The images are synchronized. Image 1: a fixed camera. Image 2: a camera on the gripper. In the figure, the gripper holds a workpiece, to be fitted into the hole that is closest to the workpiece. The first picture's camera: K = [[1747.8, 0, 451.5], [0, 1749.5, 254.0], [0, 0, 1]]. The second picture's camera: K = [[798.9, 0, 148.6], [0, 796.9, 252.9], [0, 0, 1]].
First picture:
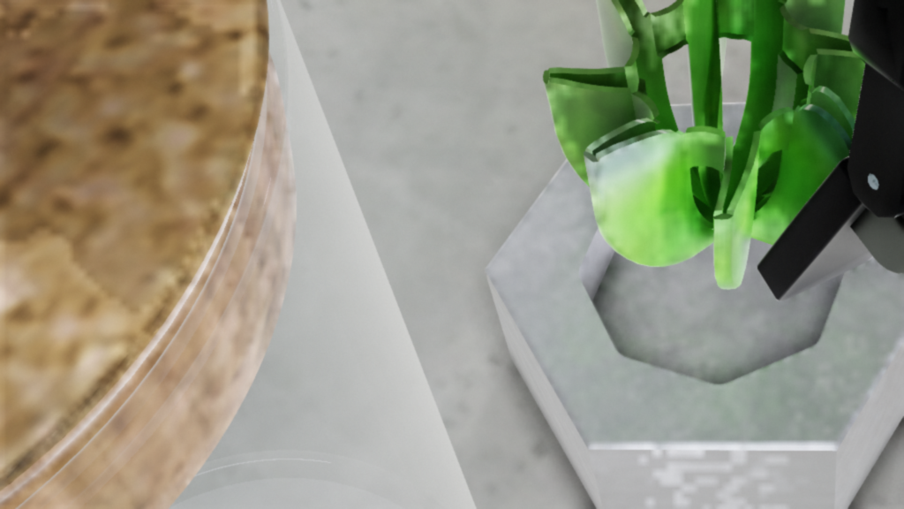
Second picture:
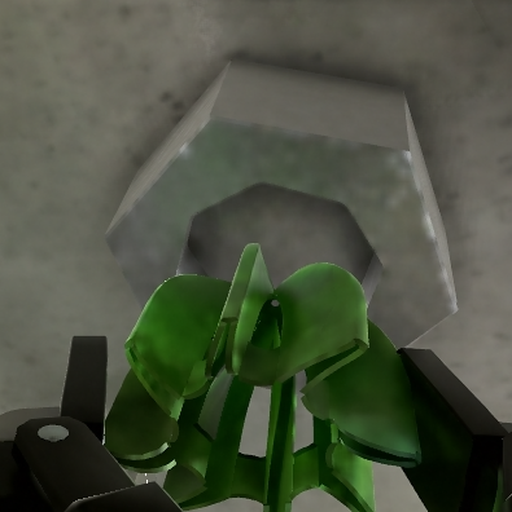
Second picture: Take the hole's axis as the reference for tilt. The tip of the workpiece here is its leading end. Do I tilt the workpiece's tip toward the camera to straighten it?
Yes.

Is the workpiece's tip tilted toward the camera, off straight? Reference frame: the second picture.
No.

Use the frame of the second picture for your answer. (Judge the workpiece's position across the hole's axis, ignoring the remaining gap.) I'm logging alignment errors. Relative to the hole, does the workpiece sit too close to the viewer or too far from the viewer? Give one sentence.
It sits too close to the viewer.

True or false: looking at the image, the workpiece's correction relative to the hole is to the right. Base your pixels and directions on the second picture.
False

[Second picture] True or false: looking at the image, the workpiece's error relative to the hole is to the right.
True

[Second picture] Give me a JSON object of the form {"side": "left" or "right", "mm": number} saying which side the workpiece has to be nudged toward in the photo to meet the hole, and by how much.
{"side": "left", "mm": 1.0}
